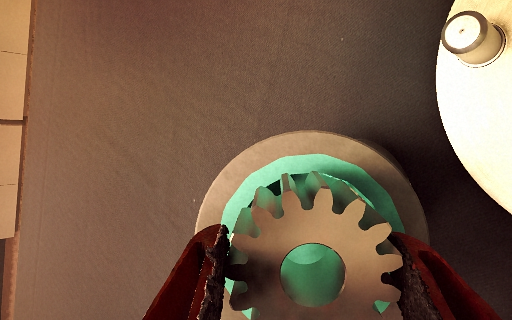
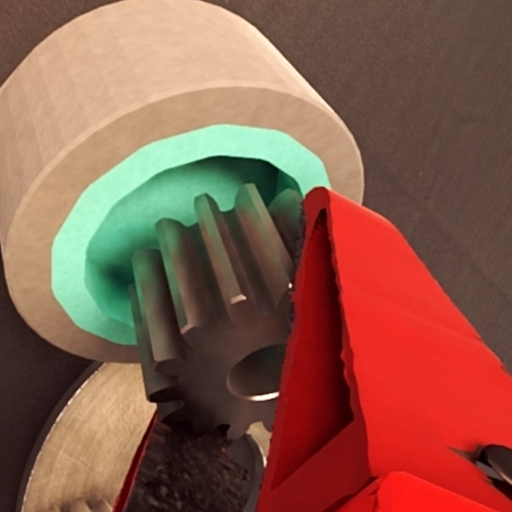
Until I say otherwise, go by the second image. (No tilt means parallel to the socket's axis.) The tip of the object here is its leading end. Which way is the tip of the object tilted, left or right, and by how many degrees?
Right, 5.3 degrees
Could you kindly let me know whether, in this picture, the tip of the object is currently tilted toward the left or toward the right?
The tip is tilted toward the right.
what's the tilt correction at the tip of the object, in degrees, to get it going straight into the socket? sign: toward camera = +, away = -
+5.6°
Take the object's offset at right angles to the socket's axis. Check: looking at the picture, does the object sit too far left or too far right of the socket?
Too far right
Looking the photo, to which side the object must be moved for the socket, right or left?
Left
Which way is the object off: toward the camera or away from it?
Away from the camera, 1.3 mm.
